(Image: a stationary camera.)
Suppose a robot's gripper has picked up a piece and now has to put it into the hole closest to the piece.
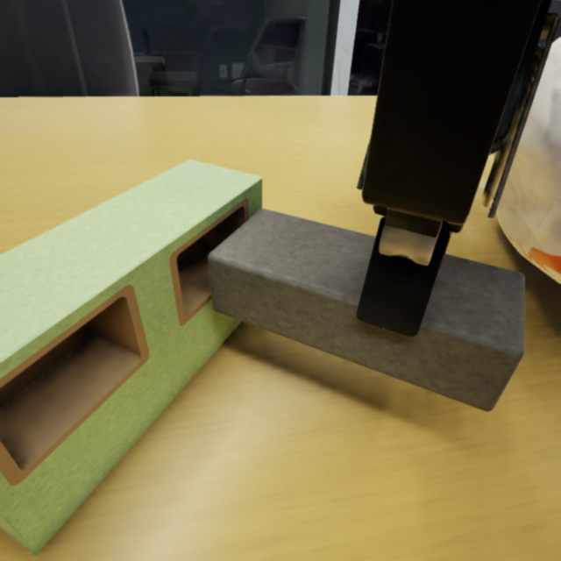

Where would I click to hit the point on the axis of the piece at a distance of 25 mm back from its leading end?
(283, 270)
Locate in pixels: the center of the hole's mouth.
(216, 259)
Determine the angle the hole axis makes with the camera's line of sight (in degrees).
60
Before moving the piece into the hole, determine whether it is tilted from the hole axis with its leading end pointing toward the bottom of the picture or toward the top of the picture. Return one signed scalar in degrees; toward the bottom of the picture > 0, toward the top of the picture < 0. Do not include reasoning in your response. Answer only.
1
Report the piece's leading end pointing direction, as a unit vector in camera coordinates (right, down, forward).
[-0.90, -0.28, 0.34]
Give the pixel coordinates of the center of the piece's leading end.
(237, 256)
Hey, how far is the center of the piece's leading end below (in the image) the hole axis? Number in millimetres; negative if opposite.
-4
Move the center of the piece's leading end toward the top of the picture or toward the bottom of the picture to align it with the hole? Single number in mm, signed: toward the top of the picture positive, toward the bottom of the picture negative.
-4
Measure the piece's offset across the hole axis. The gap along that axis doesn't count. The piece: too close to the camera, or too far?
Too far
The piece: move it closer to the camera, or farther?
Closer
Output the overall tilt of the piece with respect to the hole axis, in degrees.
1
